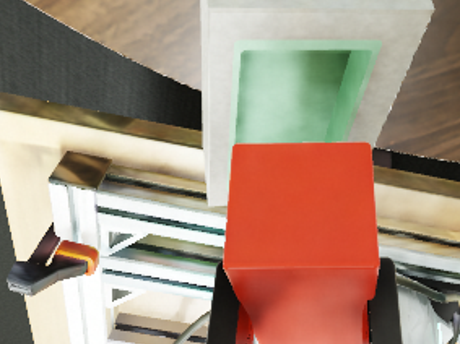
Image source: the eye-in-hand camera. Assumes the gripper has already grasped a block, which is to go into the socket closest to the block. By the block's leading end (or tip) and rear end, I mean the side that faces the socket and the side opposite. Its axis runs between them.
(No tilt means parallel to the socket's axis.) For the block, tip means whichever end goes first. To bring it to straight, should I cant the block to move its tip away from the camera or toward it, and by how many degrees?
Tip toward the camera, 2°

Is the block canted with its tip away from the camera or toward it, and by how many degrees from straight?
Tip away from the camera, 2°

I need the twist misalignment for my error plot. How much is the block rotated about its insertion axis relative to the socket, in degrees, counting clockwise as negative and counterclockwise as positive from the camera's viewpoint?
11°

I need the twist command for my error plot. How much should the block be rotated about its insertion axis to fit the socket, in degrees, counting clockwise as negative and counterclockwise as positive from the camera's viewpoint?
-11°

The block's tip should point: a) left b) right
a
